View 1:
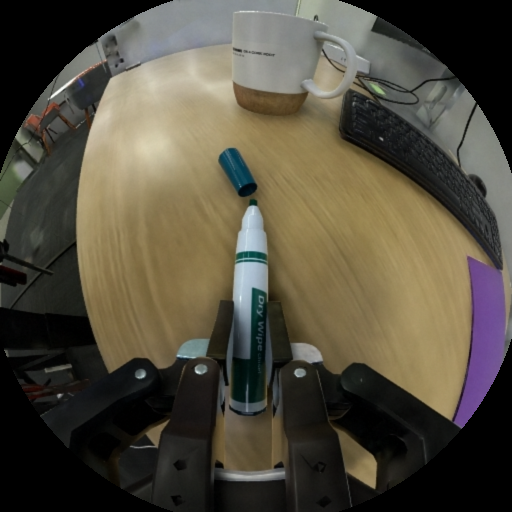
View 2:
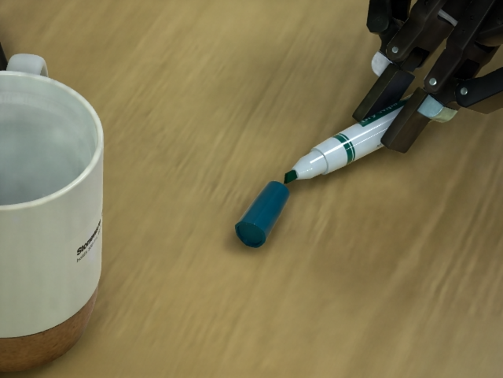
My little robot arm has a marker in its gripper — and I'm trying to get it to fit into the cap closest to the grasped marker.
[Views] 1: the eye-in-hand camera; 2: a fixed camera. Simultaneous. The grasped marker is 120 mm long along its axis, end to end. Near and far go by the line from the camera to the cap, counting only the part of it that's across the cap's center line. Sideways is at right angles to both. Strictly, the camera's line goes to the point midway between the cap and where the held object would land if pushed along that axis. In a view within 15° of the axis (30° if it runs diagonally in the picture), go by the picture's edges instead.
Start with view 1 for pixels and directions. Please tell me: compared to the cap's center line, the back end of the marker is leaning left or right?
Left
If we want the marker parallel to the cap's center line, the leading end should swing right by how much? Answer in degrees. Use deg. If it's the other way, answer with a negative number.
-25
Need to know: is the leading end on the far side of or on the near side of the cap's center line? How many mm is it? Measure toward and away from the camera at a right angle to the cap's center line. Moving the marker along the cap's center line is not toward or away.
Near side, 0.6 mm
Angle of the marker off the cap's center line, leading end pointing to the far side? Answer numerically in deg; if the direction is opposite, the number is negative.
8
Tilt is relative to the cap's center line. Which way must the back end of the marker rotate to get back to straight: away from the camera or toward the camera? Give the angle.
Away from the camera, 8°
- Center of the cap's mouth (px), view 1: [247, 190]
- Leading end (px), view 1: [252, 198]
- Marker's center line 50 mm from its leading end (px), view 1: [249, 279]
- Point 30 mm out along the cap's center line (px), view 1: [268, 228]
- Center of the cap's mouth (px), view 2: [277, 191]
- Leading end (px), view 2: [284, 181]
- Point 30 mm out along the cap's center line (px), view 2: [300, 156]
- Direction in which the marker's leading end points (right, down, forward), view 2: [-0.77, 0.40, -0.49]
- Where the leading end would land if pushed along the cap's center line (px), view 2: [278, 190]
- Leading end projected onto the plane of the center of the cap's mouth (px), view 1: [247, 189]
